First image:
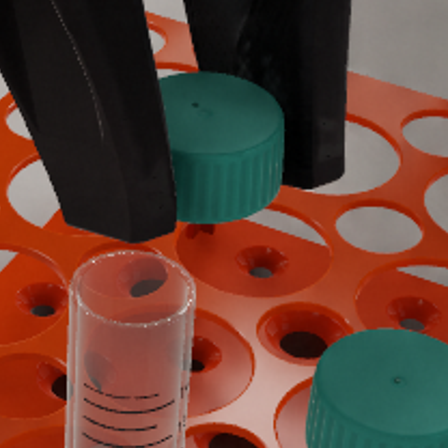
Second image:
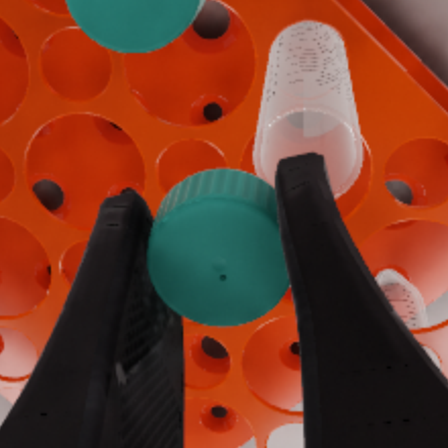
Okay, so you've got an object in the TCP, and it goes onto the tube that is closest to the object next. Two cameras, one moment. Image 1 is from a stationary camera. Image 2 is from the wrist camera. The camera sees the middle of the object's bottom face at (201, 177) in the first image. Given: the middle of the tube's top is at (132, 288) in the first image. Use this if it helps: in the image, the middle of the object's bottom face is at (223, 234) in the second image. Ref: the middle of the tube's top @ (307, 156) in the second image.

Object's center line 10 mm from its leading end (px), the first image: (204, 115)
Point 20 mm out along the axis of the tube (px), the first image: (139, 164)
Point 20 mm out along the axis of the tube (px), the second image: (308, 204)
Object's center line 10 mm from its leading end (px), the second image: (219, 263)
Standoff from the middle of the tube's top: 9.4 mm
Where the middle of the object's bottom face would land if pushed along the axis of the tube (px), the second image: (228, 210)
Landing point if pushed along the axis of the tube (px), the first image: (197, 233)
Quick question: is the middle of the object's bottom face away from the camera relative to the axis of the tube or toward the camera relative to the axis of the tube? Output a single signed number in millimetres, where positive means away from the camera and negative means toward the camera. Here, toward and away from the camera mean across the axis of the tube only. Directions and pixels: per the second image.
+10.3
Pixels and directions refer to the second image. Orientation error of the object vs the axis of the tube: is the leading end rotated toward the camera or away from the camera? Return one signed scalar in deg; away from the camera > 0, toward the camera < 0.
-1
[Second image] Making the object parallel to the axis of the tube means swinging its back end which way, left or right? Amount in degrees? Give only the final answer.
Left, 1 deg
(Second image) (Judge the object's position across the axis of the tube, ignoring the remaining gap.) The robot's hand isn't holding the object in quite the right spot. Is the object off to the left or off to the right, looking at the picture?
It's off to the left.
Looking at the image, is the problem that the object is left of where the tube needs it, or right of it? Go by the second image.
It's left of it.
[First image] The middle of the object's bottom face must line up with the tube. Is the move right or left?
Left
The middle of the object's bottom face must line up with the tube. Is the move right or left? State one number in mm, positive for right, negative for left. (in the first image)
-8.1
